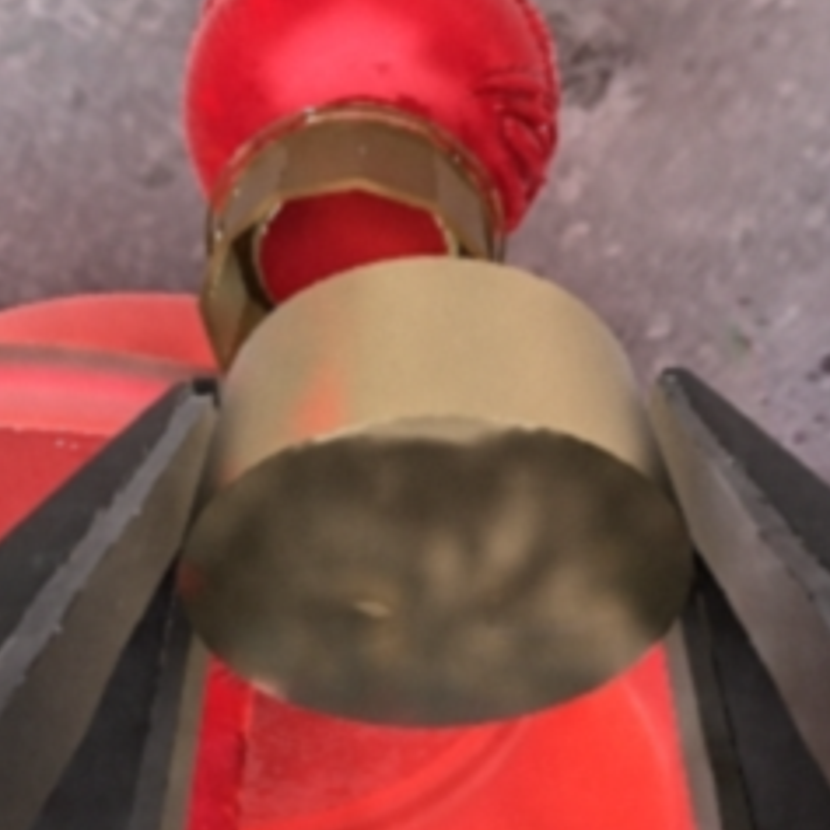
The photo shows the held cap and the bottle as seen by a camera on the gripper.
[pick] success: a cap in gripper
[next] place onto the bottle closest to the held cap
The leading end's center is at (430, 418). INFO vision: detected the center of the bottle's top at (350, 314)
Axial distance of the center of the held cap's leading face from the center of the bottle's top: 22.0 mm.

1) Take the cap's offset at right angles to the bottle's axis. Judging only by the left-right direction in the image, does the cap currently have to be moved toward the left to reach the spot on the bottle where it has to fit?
Yes
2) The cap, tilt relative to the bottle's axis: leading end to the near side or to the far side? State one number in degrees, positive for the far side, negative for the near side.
-6
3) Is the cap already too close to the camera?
Yes
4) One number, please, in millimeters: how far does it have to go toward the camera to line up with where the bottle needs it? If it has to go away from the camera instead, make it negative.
-1 mm
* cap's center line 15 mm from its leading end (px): (434, 531)
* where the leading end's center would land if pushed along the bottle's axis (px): (426, 311)
